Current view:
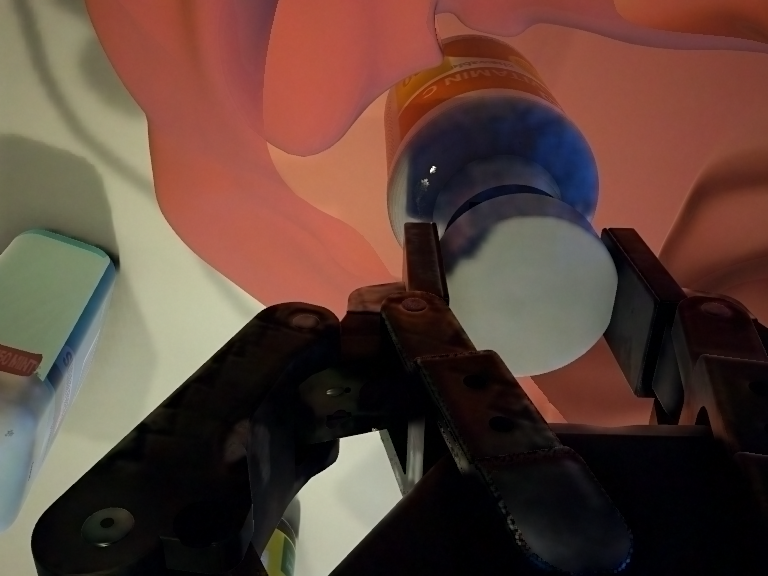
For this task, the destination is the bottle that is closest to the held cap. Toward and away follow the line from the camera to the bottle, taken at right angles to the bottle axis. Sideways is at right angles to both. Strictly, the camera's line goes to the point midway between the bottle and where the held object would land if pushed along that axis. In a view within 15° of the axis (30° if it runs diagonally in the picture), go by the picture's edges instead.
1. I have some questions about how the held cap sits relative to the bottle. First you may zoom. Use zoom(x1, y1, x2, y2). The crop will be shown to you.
zoom(400, 100, 690, 390)
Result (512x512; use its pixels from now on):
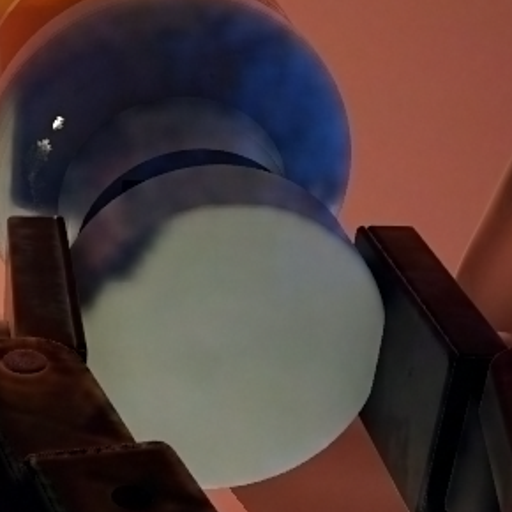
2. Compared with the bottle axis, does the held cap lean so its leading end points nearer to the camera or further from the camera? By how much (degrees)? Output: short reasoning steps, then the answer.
Leading end at [205, 309]
10 mm back along its center line: [219, 347]
If it were straight, that would be at [219, 352]
The difference has a component of 5.0 px nearer to the camera
At about 6.75 px/mm, that's 5.0 / 6.75 = 0.7 mm
Its rear end leans asin(0.7 / 10) = 4° that way, so its leading end points further from the camera
Answer: Further, 4 degrees
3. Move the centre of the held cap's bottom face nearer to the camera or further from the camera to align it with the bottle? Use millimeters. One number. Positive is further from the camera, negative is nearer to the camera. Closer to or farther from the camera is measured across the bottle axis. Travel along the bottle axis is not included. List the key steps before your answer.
Leading end at [205, 309], bottle at [189, 254]
Gap along the axis ≈ 11.0 mm
Pushed straight on, it lands at [190, 267]
Its miss has a component of 12.2 px further from the camera
Scale that way ≈ 6.35 px/mm
Offset = 12.2 / 6.35 = 1.9 mm
Answer: -1.9
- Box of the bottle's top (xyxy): [74, 149, 305, 350]
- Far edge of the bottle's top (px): [220, 345]
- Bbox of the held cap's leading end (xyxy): [52, 165, 360, 438]
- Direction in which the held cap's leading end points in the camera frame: [-0.01, -0.47, 0.88]
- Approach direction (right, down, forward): [-0.02, -0.53, 0.85]
